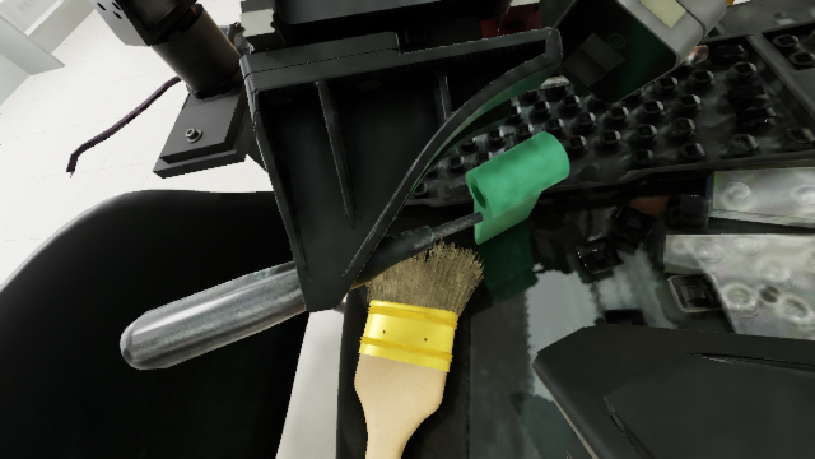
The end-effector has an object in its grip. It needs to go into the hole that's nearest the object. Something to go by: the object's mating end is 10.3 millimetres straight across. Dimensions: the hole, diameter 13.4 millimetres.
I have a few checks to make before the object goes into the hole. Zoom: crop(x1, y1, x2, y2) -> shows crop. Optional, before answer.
crop(400, 150, 540, 290)
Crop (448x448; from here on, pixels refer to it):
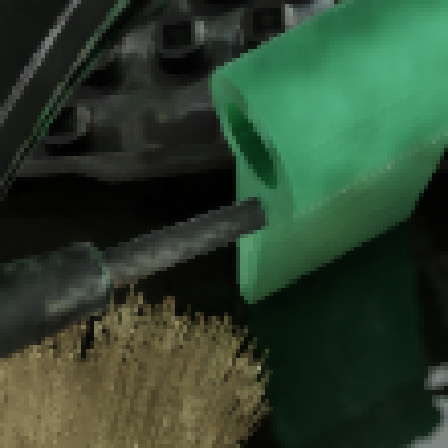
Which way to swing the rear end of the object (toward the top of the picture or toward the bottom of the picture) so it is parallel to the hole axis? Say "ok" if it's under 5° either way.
down
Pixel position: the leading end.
(259, 211)
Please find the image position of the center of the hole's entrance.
(251, 146)
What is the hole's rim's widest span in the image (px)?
100 px
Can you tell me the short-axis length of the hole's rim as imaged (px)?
23 px
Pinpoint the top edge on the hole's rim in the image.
(226, 102)
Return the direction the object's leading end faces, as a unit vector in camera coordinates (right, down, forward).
[0.93, -0.36, 0.01]
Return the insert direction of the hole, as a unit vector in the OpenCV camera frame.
[0.88, -0.48, 0.00]
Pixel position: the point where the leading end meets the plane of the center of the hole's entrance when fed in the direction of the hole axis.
(285, 198)
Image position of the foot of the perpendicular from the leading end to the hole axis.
(226, 159)
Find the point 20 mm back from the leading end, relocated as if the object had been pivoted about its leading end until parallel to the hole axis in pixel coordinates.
(126, 285)
